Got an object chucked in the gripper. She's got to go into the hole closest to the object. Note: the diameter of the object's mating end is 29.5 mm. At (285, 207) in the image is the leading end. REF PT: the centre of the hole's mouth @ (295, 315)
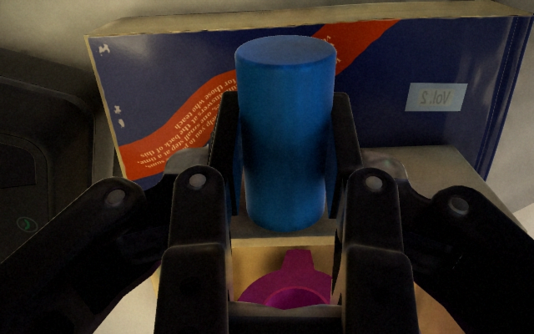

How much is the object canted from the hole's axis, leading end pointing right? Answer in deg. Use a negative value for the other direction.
-3.9

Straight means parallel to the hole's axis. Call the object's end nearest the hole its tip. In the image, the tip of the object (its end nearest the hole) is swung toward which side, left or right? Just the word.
left

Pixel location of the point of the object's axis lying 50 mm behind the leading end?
(284, 81)

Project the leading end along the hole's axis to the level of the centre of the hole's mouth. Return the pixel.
(295, 311)

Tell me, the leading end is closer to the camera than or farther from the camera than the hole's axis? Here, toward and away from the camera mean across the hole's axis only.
Farther

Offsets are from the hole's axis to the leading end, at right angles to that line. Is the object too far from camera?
Yes

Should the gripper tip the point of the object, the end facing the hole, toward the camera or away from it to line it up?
Toward the camera

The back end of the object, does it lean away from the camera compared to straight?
No

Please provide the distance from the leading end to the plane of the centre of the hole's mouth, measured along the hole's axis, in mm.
60.8 mm

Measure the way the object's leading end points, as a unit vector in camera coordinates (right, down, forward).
[0.03, 0.82, 0.57]

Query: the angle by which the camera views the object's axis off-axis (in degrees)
49.1°
